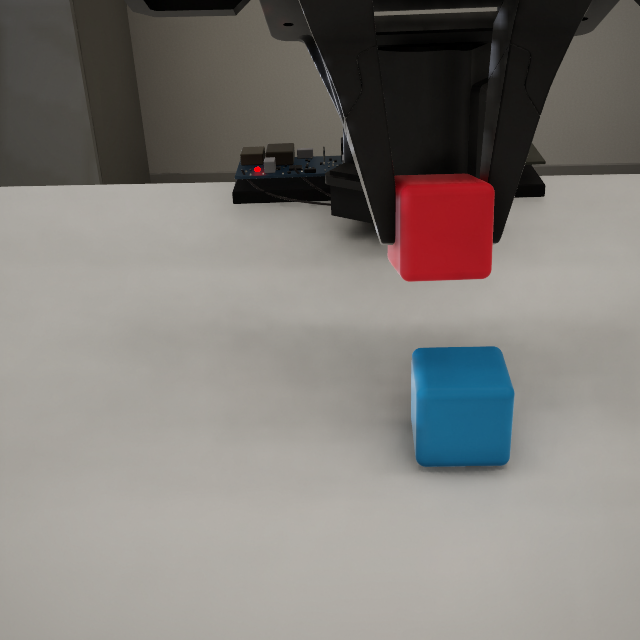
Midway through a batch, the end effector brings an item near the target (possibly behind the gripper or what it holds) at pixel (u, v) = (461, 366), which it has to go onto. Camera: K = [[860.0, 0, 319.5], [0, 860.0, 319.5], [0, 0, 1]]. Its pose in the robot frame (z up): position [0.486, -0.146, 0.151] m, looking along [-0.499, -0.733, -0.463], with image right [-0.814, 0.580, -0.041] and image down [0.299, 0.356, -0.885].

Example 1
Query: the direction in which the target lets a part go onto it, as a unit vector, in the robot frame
[0.00, 0.00, -1.00]

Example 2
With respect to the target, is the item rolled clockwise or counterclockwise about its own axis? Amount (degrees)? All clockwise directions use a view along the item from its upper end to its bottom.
7 degrees counterclockwise

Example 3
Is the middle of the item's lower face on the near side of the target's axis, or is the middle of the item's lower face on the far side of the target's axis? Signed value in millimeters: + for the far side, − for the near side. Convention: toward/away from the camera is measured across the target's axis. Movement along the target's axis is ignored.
12.9

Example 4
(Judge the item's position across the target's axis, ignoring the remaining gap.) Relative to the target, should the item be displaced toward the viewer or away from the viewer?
Toward the viewer

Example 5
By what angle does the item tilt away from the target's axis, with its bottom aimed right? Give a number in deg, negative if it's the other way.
0

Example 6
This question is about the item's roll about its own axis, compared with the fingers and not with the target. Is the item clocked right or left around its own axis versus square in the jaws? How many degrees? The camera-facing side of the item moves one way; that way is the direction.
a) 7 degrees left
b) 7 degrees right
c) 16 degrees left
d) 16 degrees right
b

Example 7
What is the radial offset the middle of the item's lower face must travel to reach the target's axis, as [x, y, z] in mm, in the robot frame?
[3.6, 14.5, 0.0]

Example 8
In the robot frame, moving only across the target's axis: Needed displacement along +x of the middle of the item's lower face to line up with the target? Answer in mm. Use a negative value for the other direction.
3.6

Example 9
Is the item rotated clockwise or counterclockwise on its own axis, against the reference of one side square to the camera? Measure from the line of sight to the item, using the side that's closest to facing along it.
counterclockwise

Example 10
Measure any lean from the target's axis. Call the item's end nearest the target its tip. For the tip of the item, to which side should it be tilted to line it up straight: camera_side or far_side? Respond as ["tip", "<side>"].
["tip", "far_side"]

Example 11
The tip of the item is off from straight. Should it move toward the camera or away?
away

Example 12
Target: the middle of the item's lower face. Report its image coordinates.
(437, 271)

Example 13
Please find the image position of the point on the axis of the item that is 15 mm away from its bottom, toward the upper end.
(438, 218)

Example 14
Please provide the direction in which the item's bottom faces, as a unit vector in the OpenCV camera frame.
[0.02, 0.96, 0.28]

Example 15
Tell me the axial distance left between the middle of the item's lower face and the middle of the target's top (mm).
22.9

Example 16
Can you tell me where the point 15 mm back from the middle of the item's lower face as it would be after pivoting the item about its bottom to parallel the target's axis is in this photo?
(438, 221)

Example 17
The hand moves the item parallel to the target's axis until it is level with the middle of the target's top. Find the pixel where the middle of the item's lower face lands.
(435, 342)
